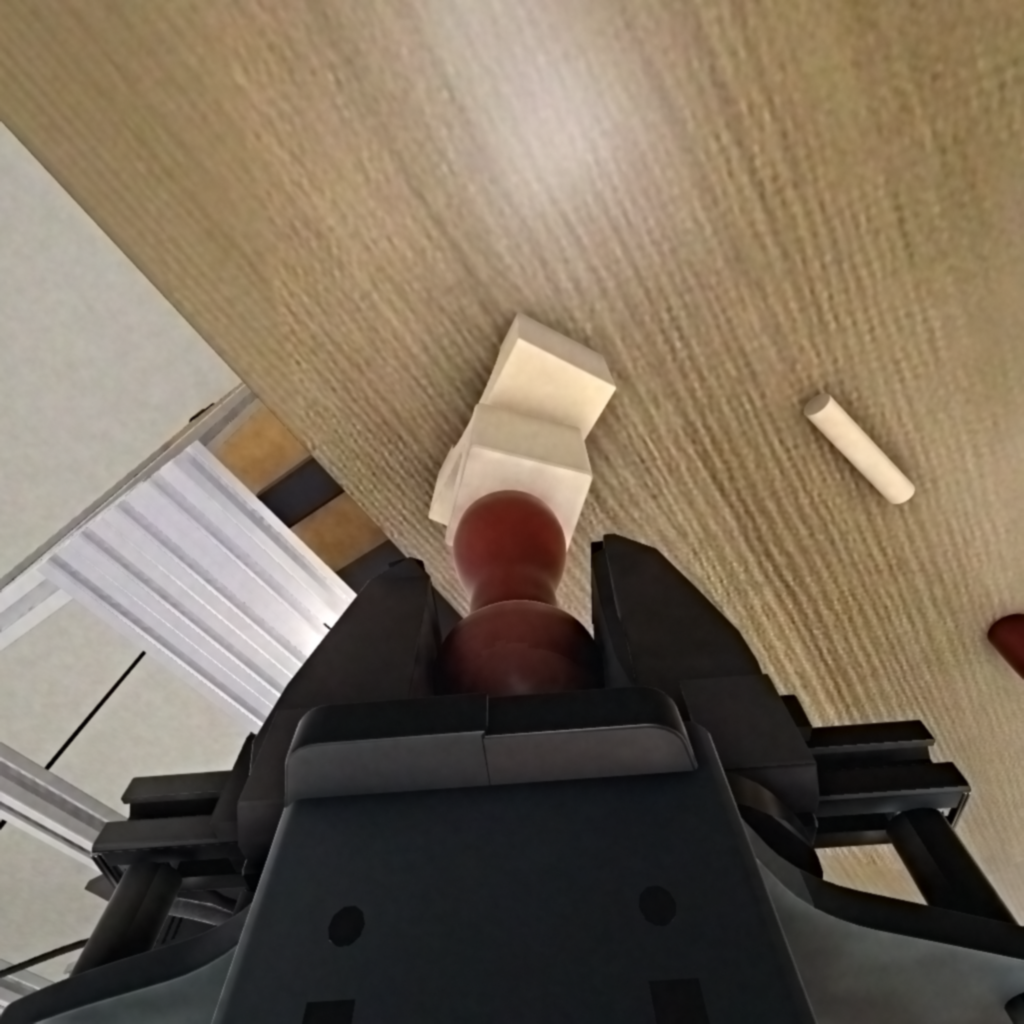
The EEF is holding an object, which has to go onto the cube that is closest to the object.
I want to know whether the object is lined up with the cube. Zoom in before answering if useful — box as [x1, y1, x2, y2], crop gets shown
[300, 310, 760, 770]
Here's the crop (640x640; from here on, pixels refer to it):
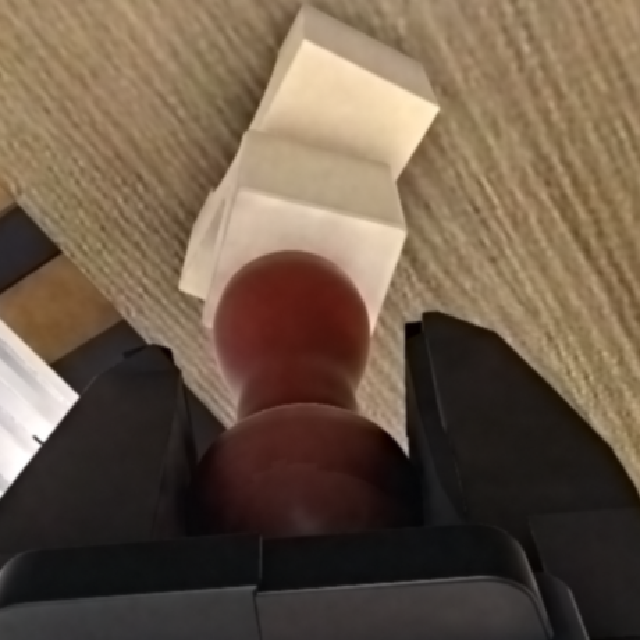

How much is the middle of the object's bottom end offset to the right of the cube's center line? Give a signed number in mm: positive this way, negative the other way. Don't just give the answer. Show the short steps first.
Leading end at [289, 313], cube at [302, 282]
Gap along the axis ≈ 8.4 mm
Pushed straight on, it lands at [290, 287]
Its miss has a component of 12.3 px to the left
Scale that way ≈ 5.77 px/mm
Offset = 12.3 / 5.77 = 2.1 mm
Answer: -2.1

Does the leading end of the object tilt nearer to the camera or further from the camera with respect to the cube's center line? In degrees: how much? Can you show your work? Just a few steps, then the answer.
If it were straight, the object would be seen about 33° from end-on
It's seen about 30° from end-on
Its rear end leans 33 - 30 = 3° nearer to the camera, so its leading end points further from the camera
Answer: 3° further

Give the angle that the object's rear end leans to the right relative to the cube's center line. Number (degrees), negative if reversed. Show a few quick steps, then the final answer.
Leading end at [289, 313]
50 mm back along its center line: [306, 534]
If it were straight, that would be at [284, 550]
The difference has a component of 21.0 px to the right
At about 8.82 px/mm, that's 21.0 / 8.82 = 2.4 mm
Its rear end leans asin(2.4 / 50) = 3° that way, so its leading end points to the left
Answer: 3

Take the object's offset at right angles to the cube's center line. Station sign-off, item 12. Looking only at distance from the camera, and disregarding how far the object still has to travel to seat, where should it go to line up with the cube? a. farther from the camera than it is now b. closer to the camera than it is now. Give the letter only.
b

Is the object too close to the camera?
No.

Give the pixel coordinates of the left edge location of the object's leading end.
[217, 314]

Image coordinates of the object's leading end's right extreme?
[362, 312]

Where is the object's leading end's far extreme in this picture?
[289, 373]

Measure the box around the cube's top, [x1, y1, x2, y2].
[199, 187, 414, 366]

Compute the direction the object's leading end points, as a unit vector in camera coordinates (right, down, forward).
[-0.04, -0.46, 0.88]

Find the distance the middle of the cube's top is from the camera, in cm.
14.6 cm

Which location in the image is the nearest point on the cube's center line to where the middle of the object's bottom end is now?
[302, 308]
